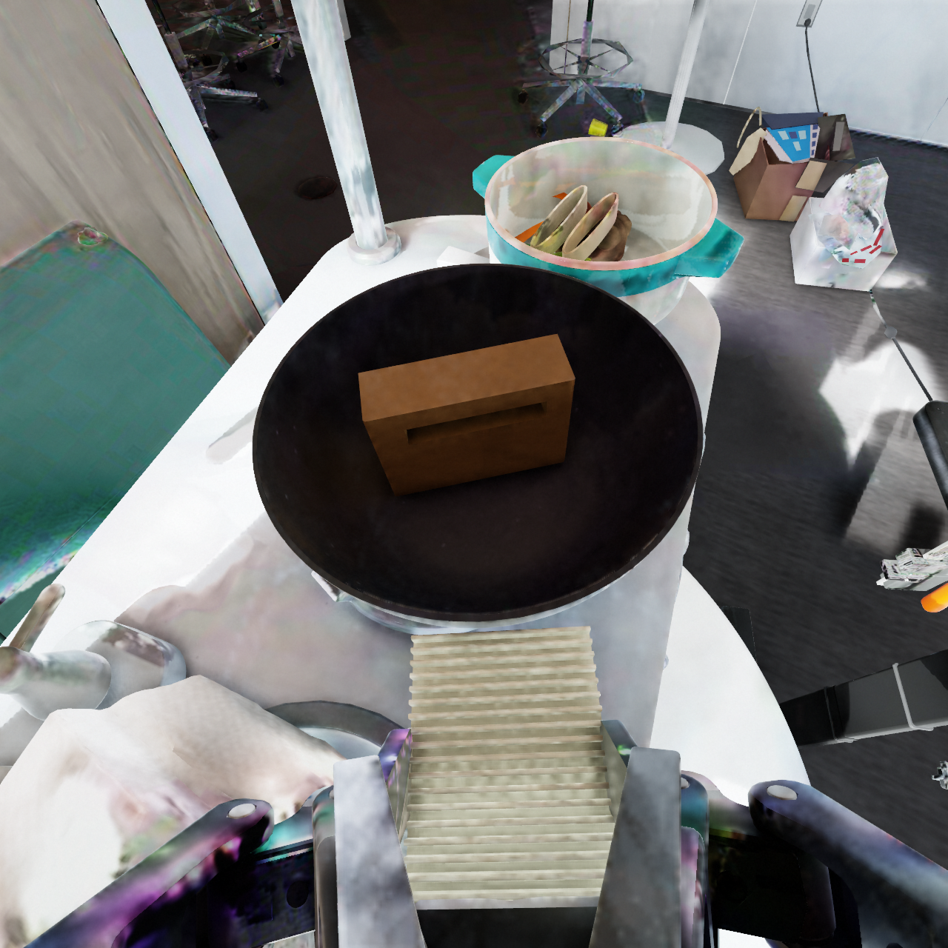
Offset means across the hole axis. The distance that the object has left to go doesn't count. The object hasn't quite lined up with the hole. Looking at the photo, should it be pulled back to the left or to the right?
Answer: It should be pulled back to the right.

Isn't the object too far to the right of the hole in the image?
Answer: No

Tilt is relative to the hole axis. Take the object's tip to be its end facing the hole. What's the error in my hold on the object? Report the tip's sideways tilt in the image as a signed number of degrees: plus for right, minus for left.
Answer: 9.3°

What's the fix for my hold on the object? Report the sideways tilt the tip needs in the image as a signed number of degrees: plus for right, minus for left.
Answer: -9.3°
